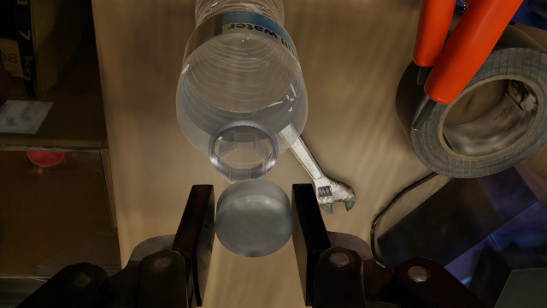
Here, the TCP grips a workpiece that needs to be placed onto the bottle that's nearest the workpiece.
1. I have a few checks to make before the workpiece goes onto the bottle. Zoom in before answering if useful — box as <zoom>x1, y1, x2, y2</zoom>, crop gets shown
<zoom>160, 130, 300, 270</zoom>
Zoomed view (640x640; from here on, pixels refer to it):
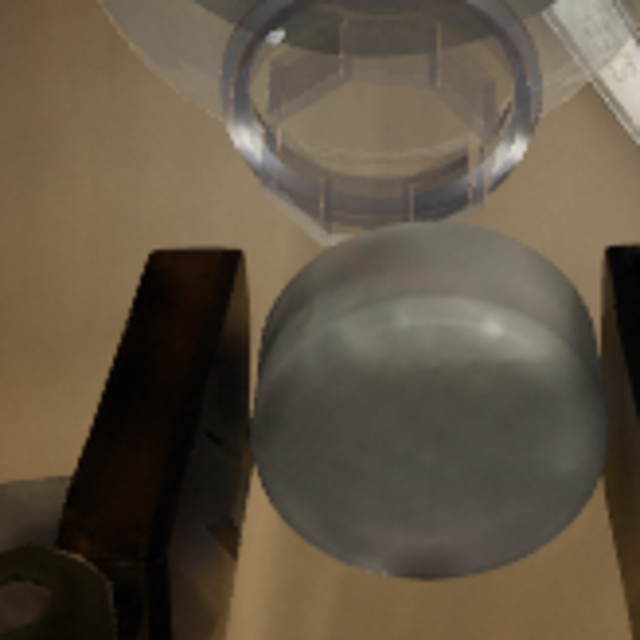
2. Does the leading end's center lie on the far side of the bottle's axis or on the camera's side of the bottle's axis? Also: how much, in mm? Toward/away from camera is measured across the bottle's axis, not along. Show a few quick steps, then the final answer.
Leading end at [429, 363], bottle at [377, 164]
Gap along the axis ≈ 25.8 mm
Pushed straight on, it lands at [424, 148]
Its miss has a component of 15.9 px towards the camera
Scale that way ≈ 8.75 px/mm
Offset = 15.9 / 8.75 = 1.8 mm
Answer: Camera's side, 1.8 mm
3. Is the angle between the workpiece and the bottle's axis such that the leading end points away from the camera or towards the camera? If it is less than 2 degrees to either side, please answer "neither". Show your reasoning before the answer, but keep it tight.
If it were straight, the workpiece would be seen about 46° from end-on
It's seen about 39° from end-on
Its back end leans 46 - 39 = 7° towards the camera, so its leading end points away from the camera
Answer: Away
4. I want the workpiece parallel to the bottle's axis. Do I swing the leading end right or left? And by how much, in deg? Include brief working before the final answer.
Leading end at [429, 363]
10 mm back along its center line: [429, 450]
If it were straight, that would be at [431, 462]
The difference has a component of 2.3 px left
At about 13.71 px/mm, that's 2.3 / 13.71 = 0.2 mm
Its back end leans asin(0.2 / 10) = 1° that way, so its leading end points right
Answer: Left, 1 degree
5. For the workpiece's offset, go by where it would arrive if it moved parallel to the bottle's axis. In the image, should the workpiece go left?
Yes
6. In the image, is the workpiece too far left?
No
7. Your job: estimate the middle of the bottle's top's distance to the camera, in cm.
17.4 cm
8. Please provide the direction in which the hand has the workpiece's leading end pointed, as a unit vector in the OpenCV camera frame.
[-0.04, -0.53, 0.85]
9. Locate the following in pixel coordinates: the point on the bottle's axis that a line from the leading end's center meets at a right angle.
[376, 380]
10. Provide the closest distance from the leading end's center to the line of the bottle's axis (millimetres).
4.5 mm
